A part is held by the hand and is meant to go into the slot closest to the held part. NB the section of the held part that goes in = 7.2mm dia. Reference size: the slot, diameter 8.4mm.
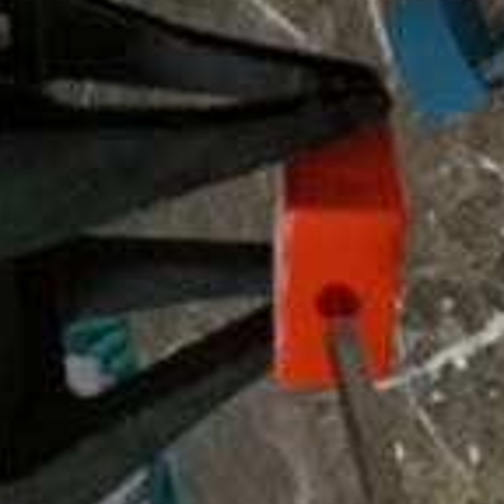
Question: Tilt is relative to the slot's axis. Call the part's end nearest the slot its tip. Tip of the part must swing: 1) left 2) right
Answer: 2
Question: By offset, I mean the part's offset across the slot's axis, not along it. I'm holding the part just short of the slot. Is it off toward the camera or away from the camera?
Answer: It's off toward the camera.
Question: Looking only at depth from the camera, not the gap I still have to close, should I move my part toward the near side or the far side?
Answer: Toward the far side.
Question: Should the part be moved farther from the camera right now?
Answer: Yes
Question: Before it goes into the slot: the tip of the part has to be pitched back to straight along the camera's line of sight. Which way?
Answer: Away from the lens
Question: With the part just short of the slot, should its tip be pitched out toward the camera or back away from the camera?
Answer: Back away from the camera
